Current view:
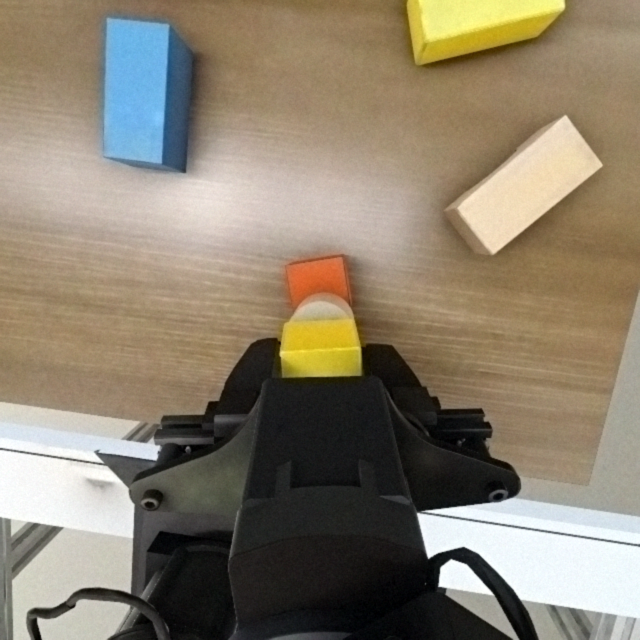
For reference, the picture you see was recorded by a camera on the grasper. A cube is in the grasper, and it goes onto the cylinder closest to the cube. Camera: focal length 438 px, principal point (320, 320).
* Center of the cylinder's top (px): (320, 335)
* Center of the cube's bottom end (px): (321, 351)
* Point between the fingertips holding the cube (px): (321, 359)
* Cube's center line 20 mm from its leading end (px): (321, 373)
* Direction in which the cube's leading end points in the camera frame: [-0.01, -0.35, 0.94]
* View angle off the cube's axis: 25 degrees
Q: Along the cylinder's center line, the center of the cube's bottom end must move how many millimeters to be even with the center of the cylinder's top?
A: Hard to tell when looking along the axis: roughly 0 to 13 mm. A look from the side would settle it.
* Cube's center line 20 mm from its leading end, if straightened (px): (317, 365)
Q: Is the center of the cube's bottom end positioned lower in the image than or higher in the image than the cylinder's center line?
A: Lower
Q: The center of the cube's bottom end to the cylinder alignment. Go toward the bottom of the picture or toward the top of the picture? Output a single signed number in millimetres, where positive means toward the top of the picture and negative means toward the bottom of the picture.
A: +6.3
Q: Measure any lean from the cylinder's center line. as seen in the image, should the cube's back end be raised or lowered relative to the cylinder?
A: it should be raised.
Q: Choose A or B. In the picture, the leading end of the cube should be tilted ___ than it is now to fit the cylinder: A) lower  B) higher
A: A
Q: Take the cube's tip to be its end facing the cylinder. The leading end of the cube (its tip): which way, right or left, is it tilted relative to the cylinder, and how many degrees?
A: Left, 4°
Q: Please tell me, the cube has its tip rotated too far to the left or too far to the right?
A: Too far to the left.
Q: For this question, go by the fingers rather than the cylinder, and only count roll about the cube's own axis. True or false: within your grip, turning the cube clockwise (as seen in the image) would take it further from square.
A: False
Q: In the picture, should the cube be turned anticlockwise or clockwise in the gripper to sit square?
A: clockwise
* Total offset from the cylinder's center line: 6.3 mm
